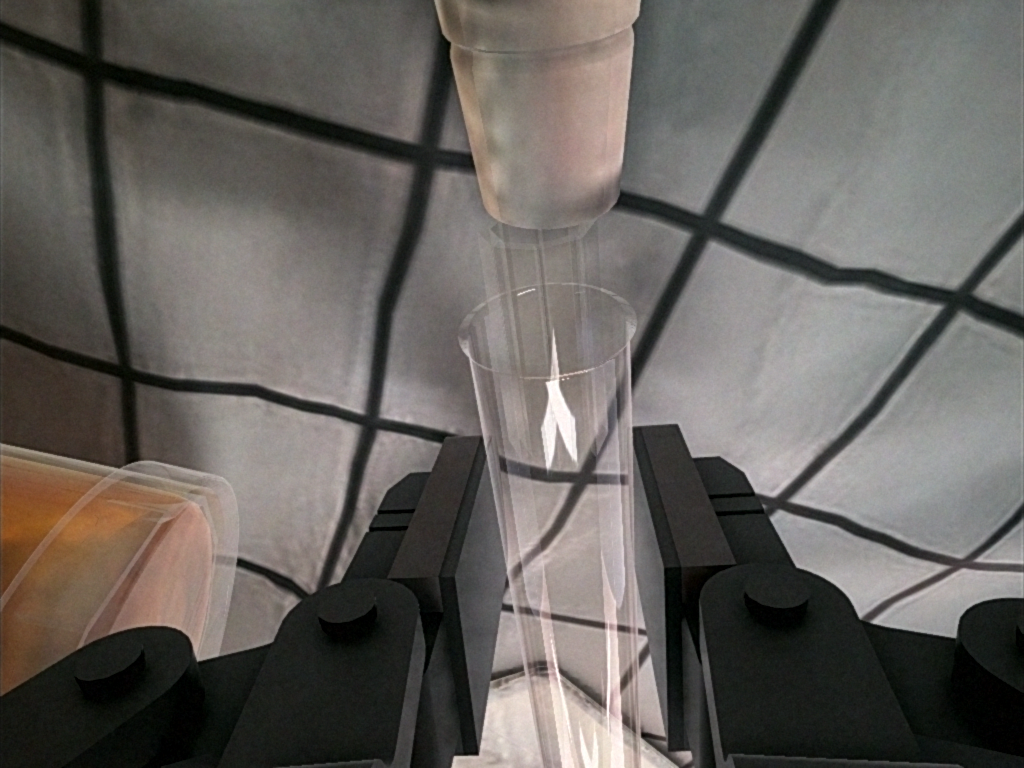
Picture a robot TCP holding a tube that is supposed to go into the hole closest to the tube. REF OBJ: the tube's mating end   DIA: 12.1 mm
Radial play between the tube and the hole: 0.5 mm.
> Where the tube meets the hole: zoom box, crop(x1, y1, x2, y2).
crop(310, 60, 830, 580)
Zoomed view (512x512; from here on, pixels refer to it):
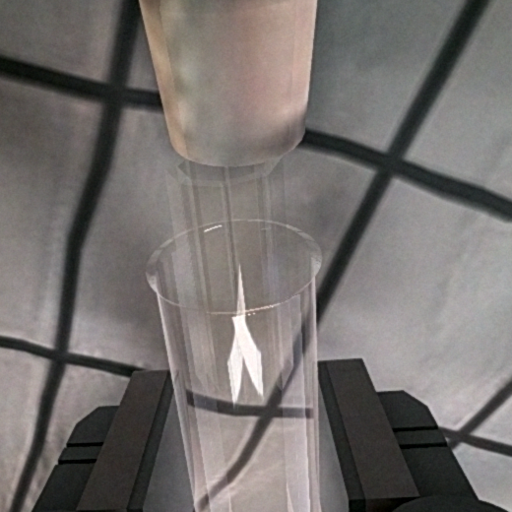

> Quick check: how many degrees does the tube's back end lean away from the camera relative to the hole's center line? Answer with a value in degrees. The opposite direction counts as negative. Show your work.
Leading end at (223, 162)
50 mm back along its center line: (255, 477)
If it were straight, that would be at (246, 455)
The difference has a component of 22.8 px closer to the camera
At about 5.29 px/mm, that's 22.8 / 5.29 = 4.3 mm
Its back end leans asin(4.3 / 50) = 5° that way, so its leading end points farther from the camera
Answer: -5

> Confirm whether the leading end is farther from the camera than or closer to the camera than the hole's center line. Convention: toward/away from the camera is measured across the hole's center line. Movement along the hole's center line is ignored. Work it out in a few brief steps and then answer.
Leading end at (223, 162), hole at (237, 136)
Gap along the axis ≈ 1.4 mm
Pushed straight in, it lands at (222, 150)
Its miss has a component of 12.9 px closer to the camera
Scale that way ≈ 4.15 px/mm
Offset = 12.9 / 4.15 = 3.1 mm
Answer: closer

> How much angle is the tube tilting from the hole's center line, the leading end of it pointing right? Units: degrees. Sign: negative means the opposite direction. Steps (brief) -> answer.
Leading end at (223, 162)
50 mm back along its center line: (255, 477)
If it were straight, that would be at (246, 455)
The difference has a component of 7.0 px right
At about 6.62 px/mm, that's 7.0 / 6.62 = 1.1 mm
Its back end leans asin(1.1 / 50) = 1° that way, so its leading end points left
Answer: -1

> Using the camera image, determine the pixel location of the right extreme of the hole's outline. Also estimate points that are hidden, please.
(297, 130)

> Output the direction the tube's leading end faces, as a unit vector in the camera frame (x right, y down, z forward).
[-0.11, -0.81, -0.57]

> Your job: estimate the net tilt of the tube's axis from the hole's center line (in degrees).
5°
